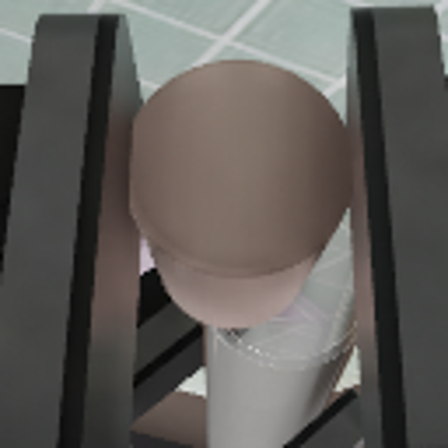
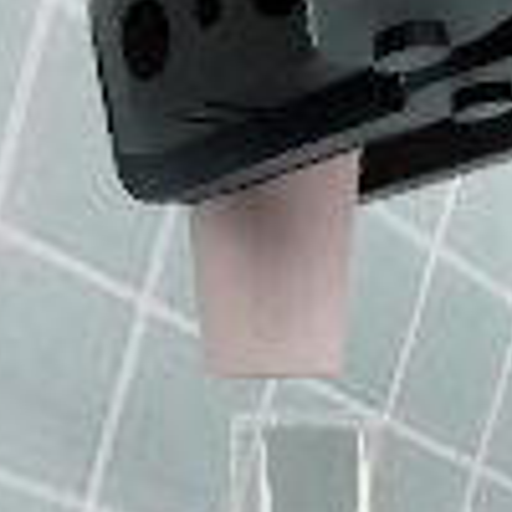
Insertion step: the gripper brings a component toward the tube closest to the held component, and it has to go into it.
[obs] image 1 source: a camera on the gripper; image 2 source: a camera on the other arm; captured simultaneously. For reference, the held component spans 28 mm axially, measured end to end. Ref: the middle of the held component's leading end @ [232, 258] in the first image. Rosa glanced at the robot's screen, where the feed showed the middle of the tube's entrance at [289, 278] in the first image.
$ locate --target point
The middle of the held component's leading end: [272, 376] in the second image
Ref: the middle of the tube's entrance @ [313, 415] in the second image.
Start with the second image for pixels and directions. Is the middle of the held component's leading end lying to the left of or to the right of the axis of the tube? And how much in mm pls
Left, 4.7 mm
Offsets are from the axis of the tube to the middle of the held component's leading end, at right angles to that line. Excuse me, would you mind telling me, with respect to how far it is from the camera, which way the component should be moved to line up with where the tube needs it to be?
Farther from the camera
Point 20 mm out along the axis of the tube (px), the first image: [300, 219]
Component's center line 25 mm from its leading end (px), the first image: [238, 173]
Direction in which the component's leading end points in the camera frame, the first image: [-0.05, 0.47, 0.88]
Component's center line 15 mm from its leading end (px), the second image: [271, 232]
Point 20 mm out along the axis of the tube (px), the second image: [313, 231]
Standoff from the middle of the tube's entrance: 4.5 mm
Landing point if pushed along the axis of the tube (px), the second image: [272, 417]
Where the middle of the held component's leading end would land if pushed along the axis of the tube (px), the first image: [232, 270]
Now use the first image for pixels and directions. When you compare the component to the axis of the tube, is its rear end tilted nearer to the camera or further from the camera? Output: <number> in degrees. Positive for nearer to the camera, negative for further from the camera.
0
